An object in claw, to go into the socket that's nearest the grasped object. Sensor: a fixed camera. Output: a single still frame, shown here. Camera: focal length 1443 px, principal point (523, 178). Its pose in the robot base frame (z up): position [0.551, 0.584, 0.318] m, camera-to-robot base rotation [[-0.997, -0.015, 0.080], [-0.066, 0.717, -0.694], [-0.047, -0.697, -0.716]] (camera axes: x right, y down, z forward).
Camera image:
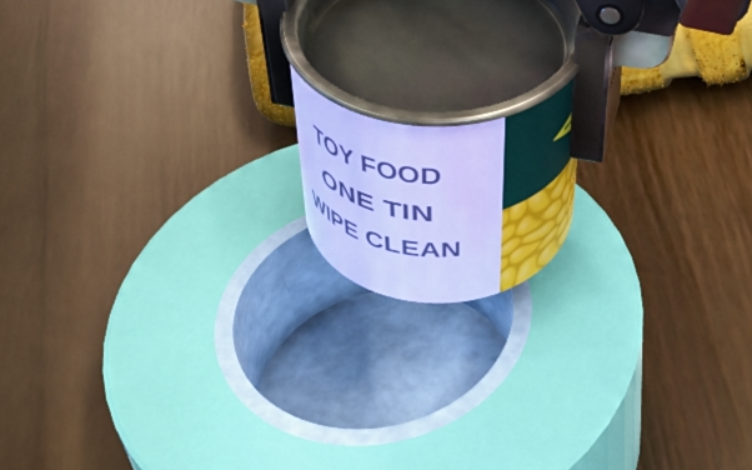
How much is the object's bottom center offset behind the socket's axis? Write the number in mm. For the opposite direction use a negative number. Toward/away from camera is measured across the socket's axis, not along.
13.2
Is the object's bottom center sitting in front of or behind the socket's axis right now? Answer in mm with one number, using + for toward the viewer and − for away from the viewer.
-13.2
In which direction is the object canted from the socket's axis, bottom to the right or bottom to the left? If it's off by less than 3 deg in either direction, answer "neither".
Left
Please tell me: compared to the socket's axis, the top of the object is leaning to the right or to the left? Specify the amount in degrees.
5 deg right
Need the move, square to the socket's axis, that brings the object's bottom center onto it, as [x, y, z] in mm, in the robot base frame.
[16.0, 17.5, 0.0]
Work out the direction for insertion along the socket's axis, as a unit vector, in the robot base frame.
[0.00, 0.00, -1.00]
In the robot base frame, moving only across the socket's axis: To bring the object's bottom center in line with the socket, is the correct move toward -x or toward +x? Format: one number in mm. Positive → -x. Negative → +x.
-16.0
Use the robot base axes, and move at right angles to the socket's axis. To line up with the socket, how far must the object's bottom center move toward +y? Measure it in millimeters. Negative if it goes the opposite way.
17.5
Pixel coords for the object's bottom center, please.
(440, 204)
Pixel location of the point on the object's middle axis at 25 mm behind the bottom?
(439, 126)
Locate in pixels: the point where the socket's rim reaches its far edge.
(360, 211)
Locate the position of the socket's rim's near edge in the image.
(388, 426)
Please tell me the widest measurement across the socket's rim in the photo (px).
283
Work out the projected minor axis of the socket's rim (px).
216
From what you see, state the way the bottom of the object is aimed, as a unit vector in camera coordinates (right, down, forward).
[-0.03, 0.72, 0.70]
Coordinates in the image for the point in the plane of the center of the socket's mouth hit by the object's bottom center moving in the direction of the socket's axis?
(446, 258)
